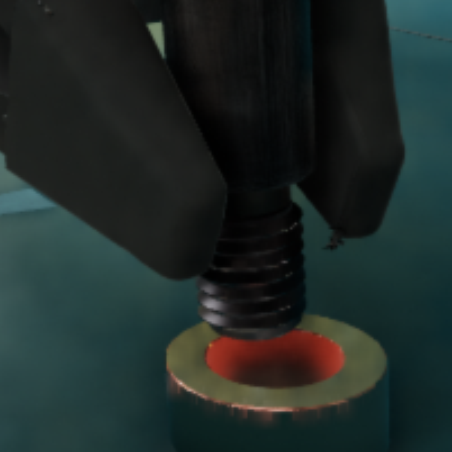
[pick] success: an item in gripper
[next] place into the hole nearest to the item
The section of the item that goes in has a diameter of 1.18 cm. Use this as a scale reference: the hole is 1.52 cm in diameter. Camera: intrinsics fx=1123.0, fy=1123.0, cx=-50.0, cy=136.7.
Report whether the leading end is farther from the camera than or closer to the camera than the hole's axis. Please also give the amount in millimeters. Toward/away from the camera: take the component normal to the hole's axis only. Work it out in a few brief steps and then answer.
Leading end at (250, 321), hole at (273, 355)
Gap along the axis ≈ 6.0 mm
Pushed straight in, it lands at (252, 369)
Its miss has a component of 13.5 px closer to the camera
Scale that way ≈ 4.03 px/mm
Offset = 13.5 / 4.03 = 3.3 mm
=> closer, 3.3 mm
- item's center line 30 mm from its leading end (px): (235, 61)
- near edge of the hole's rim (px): (275, 387)
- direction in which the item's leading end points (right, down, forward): [0.12, 0.96, 0.26]
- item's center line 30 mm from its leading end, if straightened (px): (238, 61)
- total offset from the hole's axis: 4.1 mm
